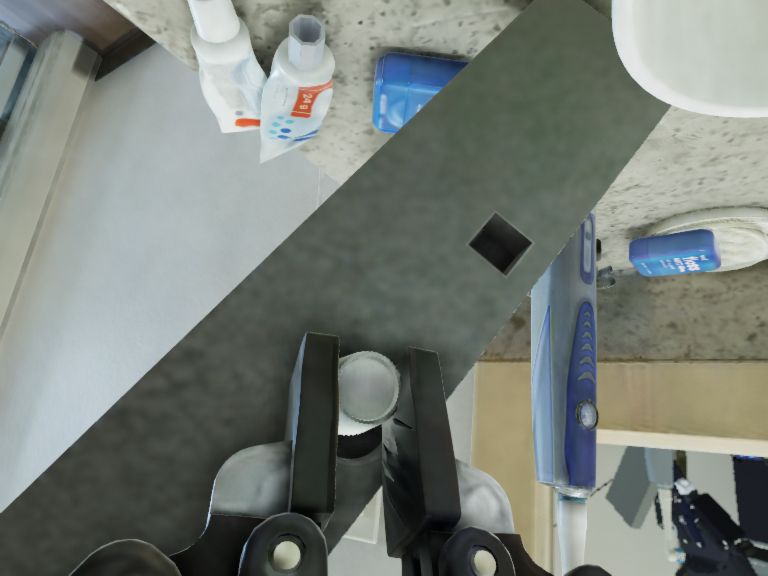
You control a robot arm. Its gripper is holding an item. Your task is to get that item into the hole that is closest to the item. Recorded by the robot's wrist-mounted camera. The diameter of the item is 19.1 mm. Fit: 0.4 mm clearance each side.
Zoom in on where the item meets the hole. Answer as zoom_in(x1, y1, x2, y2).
zoom_in(240, 320, 450, 530)
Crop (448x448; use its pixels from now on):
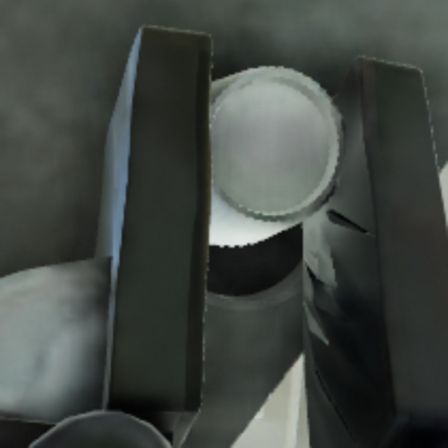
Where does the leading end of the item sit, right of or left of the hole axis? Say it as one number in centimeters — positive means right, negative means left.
-0.20
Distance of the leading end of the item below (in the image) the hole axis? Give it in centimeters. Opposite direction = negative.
-0.55
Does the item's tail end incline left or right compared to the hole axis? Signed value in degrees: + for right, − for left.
7
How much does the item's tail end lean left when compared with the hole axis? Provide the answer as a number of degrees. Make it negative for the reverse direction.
-7
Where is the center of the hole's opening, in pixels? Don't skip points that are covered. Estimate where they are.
(247, 210)
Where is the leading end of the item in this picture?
(232, 161)
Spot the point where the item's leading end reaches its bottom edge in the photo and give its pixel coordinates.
(230, 247)
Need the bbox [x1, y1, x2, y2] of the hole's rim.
[161, 124, 331, 301]
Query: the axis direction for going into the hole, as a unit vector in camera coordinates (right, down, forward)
[-0.15, 0.29, 0.95]
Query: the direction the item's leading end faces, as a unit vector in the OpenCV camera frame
[-0.28, 0.27, 0.92]
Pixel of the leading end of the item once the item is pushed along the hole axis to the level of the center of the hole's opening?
(231, 162)
